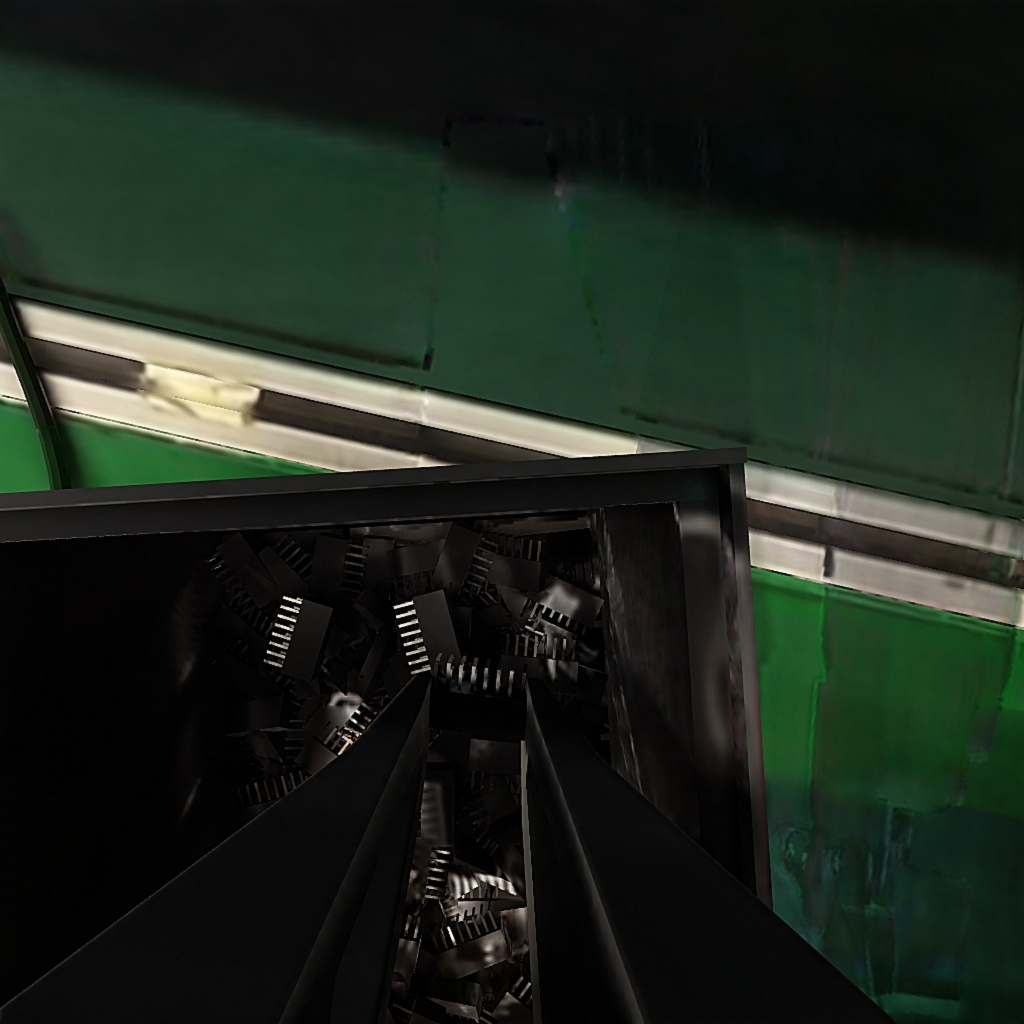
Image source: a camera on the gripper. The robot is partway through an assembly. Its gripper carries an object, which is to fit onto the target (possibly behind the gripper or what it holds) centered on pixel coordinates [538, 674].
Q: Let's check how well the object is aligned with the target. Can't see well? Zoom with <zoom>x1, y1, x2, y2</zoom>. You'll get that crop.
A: <zoom>380, 530, 710, 860</zoom>
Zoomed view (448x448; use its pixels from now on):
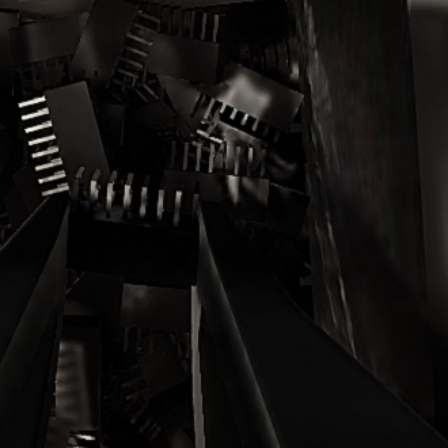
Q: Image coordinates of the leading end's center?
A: (136, 216)
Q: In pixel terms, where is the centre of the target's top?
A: (215, 196)
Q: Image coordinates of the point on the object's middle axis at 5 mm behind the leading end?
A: (131, 233)
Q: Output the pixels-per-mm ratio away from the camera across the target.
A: 5.1
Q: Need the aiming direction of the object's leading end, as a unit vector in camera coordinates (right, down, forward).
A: [0.09, -0.17, 0.98]
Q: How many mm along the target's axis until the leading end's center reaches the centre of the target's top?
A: 29.8 mm
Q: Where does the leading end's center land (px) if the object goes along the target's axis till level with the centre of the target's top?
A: (149, 166)
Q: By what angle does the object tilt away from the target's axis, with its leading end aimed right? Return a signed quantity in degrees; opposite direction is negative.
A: 3
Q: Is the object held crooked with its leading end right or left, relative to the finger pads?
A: Right
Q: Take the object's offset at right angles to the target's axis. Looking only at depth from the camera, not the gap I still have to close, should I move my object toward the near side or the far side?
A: Toward the far side.
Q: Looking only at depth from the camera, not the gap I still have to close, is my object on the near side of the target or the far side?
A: It's on the near side.
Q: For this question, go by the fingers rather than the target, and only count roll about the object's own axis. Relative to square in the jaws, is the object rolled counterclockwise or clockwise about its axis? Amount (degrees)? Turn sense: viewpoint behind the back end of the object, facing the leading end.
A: Clockwise, 1 degree
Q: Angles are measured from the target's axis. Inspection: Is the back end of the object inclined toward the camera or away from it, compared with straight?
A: The back end is inclined 11° away from the camera.
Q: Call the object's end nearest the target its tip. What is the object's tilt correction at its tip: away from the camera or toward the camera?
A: The tip needs 11° away from the camera.
